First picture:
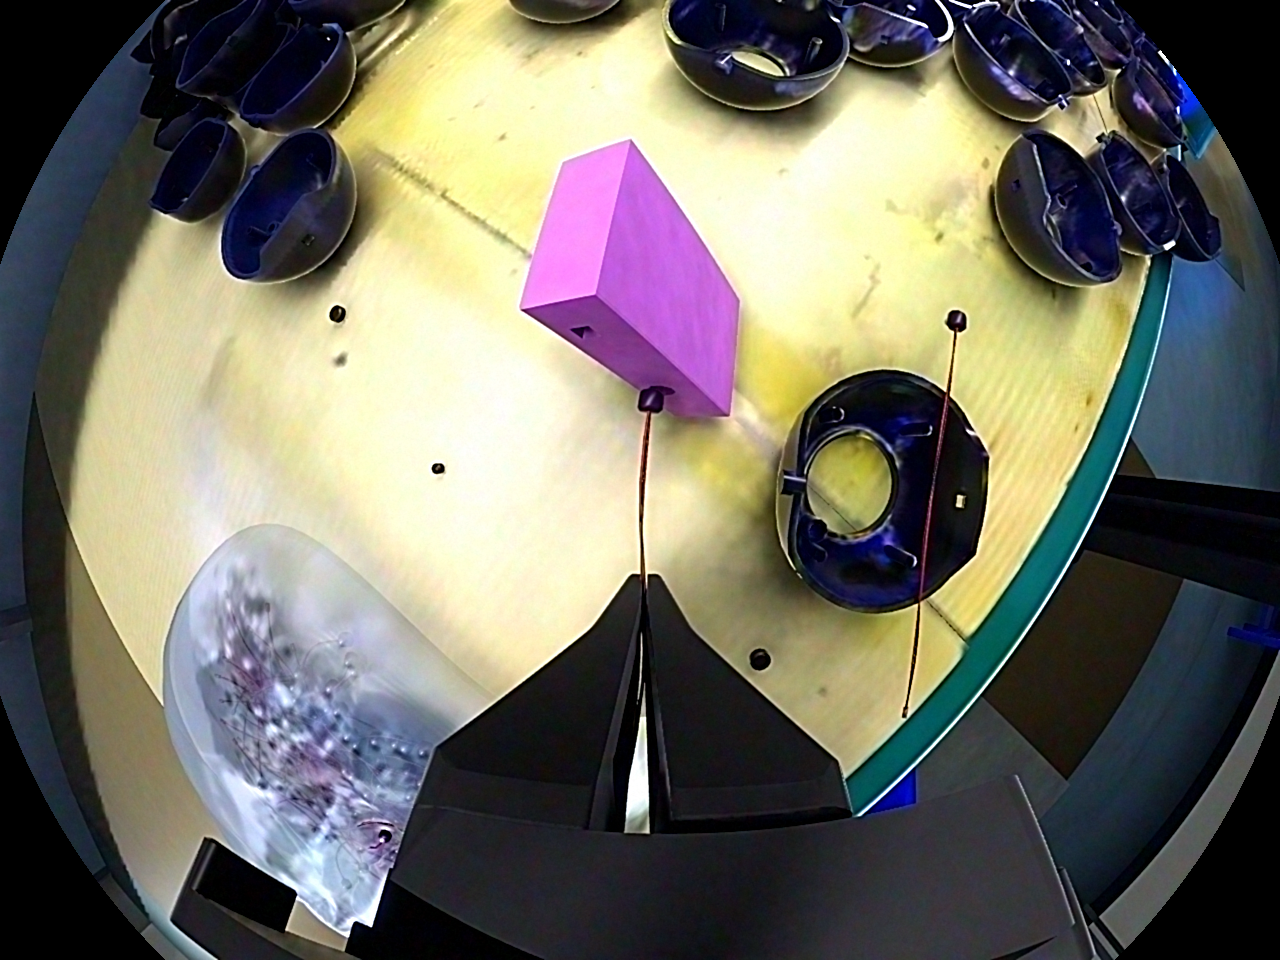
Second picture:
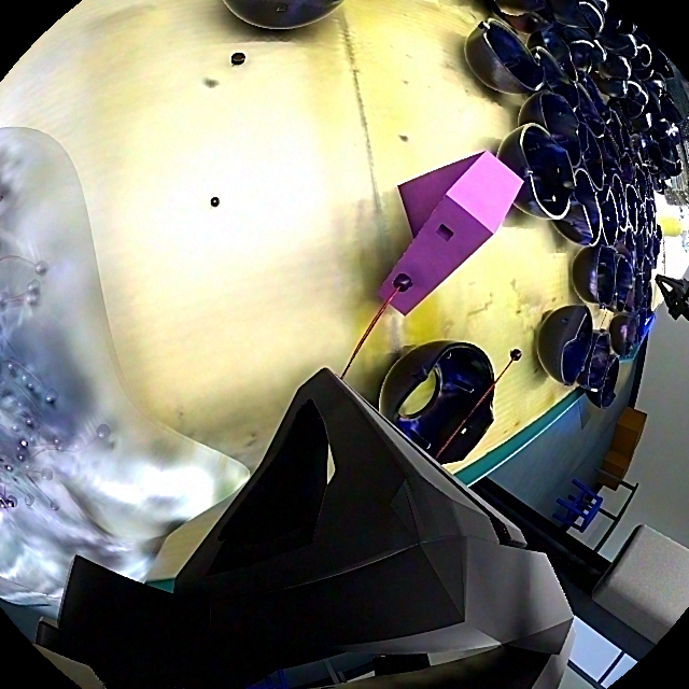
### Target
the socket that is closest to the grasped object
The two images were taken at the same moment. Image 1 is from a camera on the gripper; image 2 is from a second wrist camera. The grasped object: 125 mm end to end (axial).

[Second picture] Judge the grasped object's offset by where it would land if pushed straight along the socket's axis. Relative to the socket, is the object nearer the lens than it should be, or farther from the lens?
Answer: Nearer

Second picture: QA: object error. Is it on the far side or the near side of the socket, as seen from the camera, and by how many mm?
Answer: Near side, 4 mm

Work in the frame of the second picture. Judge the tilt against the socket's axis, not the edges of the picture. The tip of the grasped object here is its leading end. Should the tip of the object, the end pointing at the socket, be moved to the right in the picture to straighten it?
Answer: Yes

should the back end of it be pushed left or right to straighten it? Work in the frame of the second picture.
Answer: left
